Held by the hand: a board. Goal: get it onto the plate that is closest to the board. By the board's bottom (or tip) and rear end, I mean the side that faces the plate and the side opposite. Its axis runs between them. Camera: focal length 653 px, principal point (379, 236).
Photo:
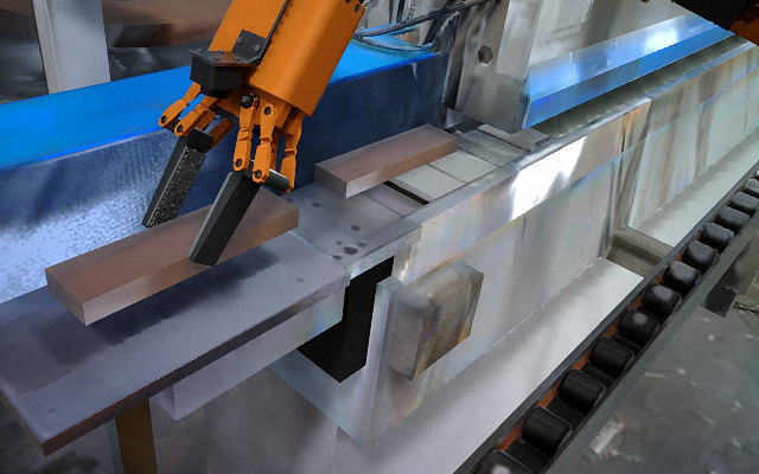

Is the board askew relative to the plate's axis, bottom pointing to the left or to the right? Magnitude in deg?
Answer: 0°

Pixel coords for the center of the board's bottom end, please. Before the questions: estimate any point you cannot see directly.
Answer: (186, 255)

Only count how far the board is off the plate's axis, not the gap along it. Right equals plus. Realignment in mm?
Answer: -13 mm

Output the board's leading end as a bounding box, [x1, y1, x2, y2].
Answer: [48, 203, 297, 325]

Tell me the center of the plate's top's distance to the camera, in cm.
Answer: 50.4 cm

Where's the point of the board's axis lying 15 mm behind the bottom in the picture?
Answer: (185, 237)

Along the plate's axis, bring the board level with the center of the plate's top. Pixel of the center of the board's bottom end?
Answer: (188, 293)

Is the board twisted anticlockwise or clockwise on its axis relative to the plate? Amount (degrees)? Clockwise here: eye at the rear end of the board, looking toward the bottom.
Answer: Anticlockwise, 1°

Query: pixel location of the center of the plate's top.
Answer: (169, 296)

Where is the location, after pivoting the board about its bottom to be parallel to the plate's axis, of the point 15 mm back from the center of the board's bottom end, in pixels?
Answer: (185, 238)
